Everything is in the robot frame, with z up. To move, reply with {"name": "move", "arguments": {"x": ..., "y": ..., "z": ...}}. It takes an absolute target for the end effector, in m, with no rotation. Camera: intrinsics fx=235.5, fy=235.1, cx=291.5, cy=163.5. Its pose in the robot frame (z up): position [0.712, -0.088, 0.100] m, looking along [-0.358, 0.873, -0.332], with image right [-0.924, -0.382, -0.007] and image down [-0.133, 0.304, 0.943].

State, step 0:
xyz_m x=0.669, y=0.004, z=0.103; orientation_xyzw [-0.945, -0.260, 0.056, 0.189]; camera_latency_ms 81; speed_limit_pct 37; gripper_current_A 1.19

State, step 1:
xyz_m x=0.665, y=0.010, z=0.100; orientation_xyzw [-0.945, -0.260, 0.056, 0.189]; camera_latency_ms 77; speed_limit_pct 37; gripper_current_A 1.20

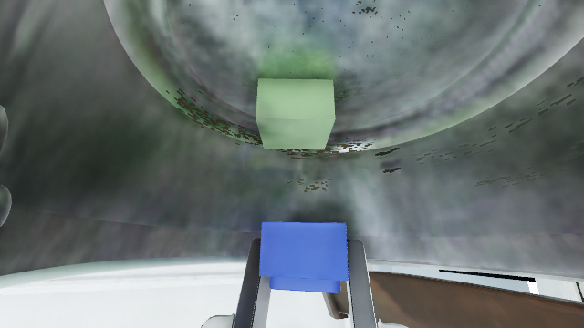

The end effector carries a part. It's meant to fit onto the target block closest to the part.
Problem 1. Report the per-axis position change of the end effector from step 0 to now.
x=-0.004, y=0.006, z=-0.003
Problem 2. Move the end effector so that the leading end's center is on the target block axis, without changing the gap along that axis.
{"name": "move", "arguments": {"x": 0.673, "y": 0.005, "z": 0.100}}
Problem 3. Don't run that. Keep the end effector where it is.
{"name": "move", "arguments": {"x": 0.665, "y": 0.010, "z": 0.100}}
